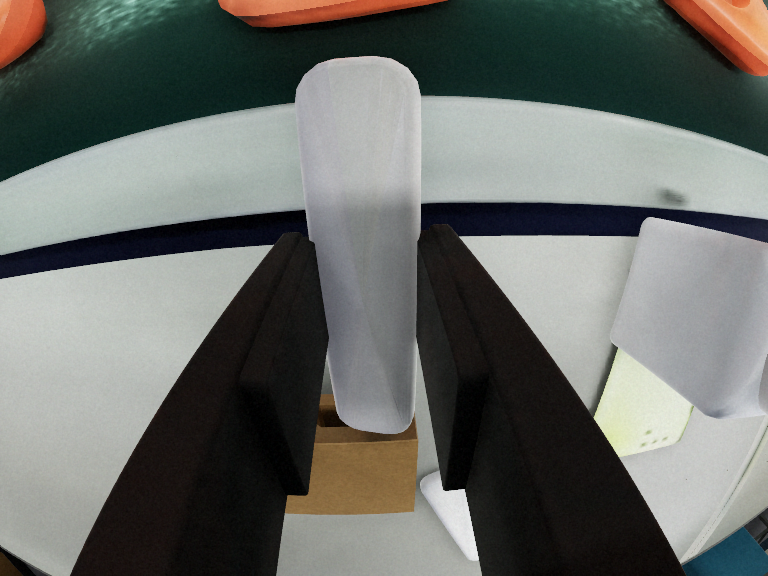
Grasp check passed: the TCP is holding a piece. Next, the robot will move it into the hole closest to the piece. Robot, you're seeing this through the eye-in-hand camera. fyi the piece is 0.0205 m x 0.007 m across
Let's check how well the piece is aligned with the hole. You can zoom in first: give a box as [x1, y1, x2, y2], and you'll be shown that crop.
[180, 160, 570, 550]
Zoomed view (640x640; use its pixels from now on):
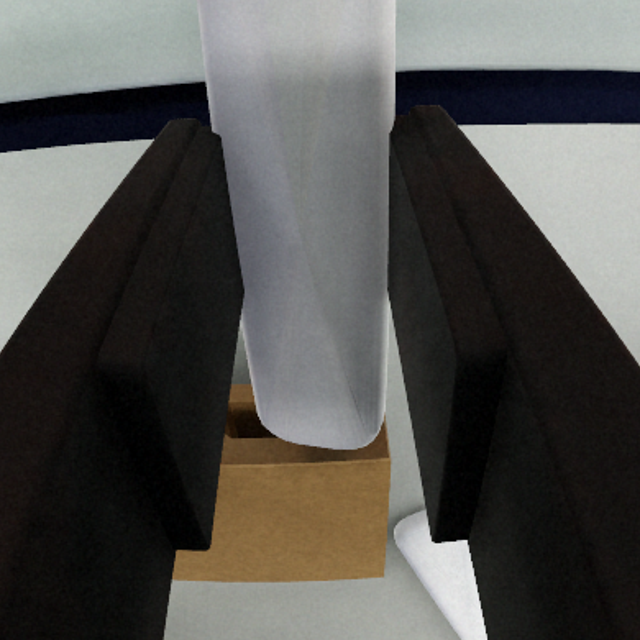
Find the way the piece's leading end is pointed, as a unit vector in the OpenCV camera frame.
[0.03, 0.85, 0.53]
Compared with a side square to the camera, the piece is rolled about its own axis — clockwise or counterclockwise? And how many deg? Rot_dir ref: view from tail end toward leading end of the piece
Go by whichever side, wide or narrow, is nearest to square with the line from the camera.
clockwise, 15°
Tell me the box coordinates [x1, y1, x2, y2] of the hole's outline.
[222, 398, 341, 438]
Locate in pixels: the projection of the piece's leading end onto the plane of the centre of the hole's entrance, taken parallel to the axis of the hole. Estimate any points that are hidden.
(323, 458)
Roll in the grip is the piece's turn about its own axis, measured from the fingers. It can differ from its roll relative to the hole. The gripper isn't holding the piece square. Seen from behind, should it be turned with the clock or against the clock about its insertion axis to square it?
It should be turned against the clock.
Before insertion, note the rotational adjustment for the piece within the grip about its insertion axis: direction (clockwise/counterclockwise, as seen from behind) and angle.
Counterclockwise, 13°
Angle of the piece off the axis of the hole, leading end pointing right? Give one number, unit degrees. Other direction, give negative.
0
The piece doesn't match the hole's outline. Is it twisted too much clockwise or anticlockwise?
clockwise
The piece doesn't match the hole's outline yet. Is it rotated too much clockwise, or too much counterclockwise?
It's rotated too much clockwise.
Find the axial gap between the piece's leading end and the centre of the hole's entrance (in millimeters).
6.6 mm
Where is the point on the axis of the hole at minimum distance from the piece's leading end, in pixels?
(277, 395)
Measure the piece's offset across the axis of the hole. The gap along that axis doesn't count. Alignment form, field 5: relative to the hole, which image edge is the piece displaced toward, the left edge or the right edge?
Right edge
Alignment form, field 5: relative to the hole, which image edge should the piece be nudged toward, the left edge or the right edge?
Left edge
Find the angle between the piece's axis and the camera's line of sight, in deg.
37°
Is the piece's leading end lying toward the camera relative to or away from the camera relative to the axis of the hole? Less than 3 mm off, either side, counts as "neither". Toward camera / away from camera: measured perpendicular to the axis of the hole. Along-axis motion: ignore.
toward
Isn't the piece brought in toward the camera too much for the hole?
Yes
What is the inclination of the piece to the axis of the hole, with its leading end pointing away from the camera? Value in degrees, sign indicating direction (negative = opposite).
1
